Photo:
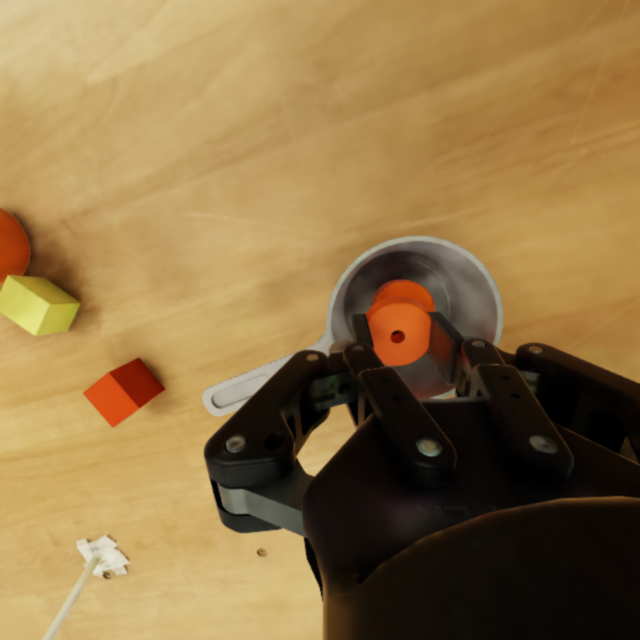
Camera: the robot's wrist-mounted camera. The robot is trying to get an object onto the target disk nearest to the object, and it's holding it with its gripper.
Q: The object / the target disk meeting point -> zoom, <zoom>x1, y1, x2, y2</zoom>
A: <zoom>310, 260, 470, 420</zoom>
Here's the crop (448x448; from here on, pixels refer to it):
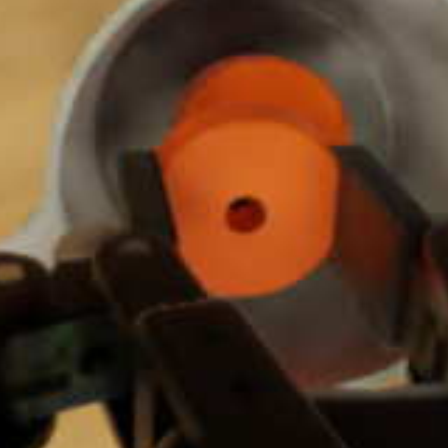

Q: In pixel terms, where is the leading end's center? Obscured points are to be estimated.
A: (236, 190)

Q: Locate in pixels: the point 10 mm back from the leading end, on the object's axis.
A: (247, 213)

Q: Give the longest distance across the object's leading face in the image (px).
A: 195 px

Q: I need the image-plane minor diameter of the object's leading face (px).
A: 168 px

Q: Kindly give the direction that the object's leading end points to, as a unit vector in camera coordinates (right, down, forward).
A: [0.01, -0.41, 0.91]

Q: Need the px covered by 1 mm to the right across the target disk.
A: 4.7

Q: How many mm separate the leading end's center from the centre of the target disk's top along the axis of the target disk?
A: Can't tell exactly from nearly end-on: about 12 to 33 mm. A side view would help.

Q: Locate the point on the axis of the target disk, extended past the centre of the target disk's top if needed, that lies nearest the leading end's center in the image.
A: (282, 167)

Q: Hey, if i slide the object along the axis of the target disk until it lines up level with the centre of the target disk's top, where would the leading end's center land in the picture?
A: (223, 163)

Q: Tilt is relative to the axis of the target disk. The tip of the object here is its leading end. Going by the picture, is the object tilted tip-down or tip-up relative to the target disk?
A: tip-up

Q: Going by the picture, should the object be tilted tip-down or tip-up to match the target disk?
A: tip-down

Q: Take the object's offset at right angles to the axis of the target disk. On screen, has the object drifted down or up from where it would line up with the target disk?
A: Down

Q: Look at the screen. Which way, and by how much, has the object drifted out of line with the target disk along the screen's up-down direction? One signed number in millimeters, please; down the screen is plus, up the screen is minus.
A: +4.7 mm

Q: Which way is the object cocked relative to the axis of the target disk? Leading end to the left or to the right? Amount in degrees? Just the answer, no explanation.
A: Left, 6°

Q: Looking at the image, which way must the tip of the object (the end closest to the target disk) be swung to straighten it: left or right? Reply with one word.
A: right
